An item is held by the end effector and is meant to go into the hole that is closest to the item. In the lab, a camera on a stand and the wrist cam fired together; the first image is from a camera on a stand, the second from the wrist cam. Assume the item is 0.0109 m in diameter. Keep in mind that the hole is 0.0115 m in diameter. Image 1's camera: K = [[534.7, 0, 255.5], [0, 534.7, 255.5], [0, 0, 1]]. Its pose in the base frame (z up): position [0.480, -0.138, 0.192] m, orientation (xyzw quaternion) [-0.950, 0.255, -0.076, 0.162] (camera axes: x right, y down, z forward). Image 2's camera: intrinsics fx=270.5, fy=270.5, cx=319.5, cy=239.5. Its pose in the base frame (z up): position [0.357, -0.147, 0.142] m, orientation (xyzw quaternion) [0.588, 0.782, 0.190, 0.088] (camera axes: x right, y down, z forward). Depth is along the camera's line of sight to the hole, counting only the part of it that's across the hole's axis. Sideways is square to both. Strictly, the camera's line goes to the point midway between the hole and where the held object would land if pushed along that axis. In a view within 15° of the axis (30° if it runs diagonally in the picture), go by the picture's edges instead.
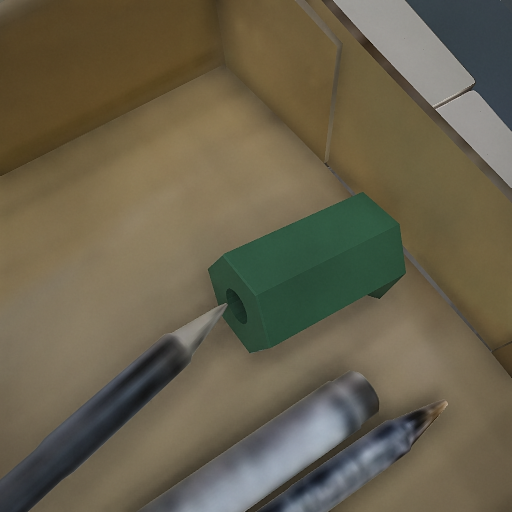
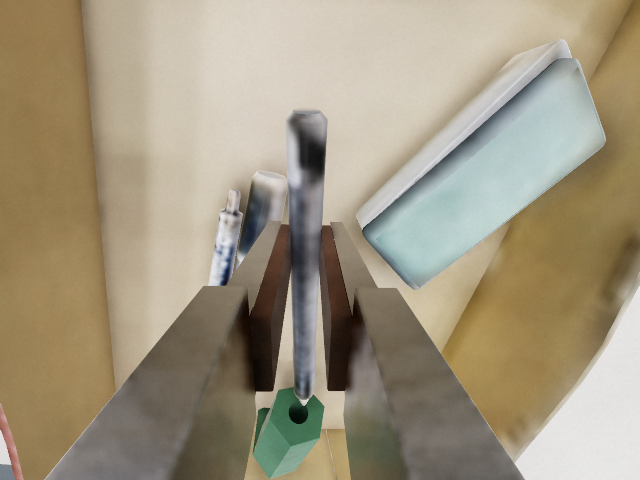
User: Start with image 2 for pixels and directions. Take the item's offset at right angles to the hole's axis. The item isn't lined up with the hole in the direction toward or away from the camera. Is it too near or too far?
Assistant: Too far
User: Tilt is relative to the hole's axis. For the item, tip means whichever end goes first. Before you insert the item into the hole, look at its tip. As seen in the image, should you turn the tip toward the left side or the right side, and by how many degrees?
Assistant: The left side, 12 degrees
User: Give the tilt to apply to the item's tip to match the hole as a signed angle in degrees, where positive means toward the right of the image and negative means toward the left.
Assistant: -12°
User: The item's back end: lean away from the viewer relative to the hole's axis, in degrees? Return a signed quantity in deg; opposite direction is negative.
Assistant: -11
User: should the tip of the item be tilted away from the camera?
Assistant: no
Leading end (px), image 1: x=226, y=304
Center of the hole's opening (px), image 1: x=236, y=306
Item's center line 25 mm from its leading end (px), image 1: x=165, y=359
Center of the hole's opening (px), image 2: x=298, y=412
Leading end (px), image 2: x=303, y=405
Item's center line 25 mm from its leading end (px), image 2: x=304, y=385
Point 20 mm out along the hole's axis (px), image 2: x=308, y=395
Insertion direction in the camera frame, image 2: [-0.31, 0.79, 0.53]
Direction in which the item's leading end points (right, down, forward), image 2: [-0.04, 0.79, 0.61]
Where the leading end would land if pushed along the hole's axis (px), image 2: x=303, y=405
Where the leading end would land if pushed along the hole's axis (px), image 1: x=229, y=303
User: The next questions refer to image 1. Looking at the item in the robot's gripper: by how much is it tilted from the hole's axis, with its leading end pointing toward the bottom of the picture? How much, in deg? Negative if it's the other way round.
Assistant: -14
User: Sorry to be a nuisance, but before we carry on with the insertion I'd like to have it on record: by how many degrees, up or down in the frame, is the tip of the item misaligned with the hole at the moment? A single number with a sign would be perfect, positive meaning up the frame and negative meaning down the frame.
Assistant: +14°
